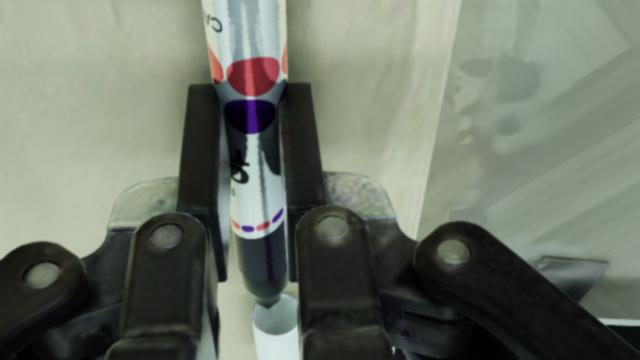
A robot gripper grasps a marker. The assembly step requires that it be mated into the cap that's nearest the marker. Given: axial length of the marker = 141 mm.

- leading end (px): (268, 307)
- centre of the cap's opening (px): (276, 313)
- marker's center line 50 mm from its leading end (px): (259, 190)
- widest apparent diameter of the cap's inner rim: 49 px
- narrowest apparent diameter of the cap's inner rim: 41 px
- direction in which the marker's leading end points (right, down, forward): [-0.01, 0.68, 0.73]
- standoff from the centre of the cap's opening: 0.9 mm
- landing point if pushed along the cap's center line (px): (268, 308)
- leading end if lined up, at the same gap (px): (276, 311)
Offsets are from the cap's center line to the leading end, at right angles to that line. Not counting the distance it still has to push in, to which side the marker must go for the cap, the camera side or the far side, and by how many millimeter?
To the camera side, 2.0 mm.
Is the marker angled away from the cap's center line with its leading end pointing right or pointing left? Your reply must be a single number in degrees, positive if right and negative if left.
-1
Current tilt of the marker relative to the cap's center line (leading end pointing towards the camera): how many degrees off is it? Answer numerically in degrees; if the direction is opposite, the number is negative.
-1
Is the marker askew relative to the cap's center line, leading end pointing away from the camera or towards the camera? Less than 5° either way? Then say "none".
none
